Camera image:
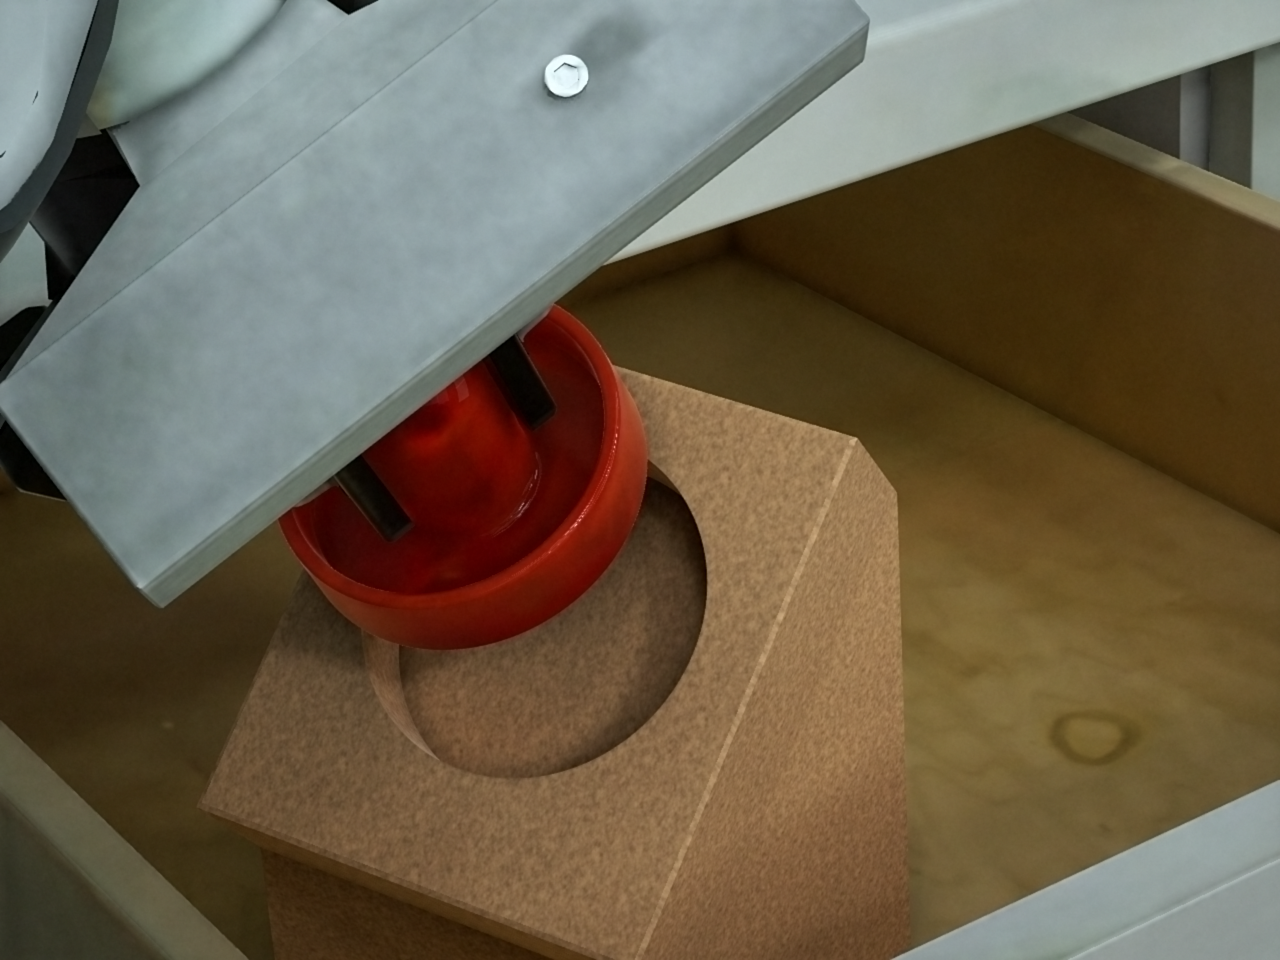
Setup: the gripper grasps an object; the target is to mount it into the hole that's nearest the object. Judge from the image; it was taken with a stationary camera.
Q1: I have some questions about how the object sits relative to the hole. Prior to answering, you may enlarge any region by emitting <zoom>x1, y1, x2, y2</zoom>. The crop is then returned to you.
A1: <zoom>130, 150, 910, 930</zoom>
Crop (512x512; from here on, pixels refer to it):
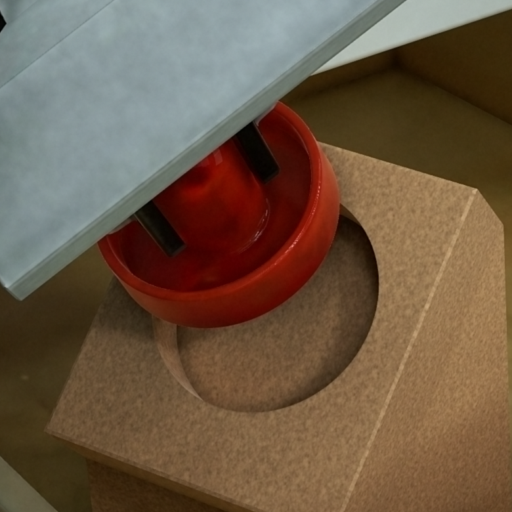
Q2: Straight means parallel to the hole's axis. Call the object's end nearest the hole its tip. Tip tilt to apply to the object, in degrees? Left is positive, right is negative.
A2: -2°
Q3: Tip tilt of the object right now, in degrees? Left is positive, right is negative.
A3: +2°
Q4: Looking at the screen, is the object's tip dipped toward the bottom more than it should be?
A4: Yes
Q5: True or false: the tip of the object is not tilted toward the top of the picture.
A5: True
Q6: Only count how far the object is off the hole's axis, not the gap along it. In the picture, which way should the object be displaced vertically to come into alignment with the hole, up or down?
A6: Down
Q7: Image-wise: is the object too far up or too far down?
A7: Too far up
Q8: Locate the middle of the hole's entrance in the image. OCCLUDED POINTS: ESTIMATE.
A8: [263, 295]
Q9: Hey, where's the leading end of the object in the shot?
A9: [226, 222]
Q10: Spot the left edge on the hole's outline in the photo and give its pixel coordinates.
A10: [151, 308]
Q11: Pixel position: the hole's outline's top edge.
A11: [265, 184]
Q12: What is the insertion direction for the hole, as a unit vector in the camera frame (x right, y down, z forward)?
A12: [0.31, 0.35, 0.88]
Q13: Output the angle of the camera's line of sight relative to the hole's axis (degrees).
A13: 28°
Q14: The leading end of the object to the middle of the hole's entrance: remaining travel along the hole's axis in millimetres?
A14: 12.6 mm
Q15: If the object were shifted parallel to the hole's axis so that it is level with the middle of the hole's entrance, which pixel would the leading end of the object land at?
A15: [240, 236]
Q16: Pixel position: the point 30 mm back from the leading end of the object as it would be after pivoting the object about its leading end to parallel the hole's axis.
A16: [190, 188]
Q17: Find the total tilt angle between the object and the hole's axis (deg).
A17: 8°
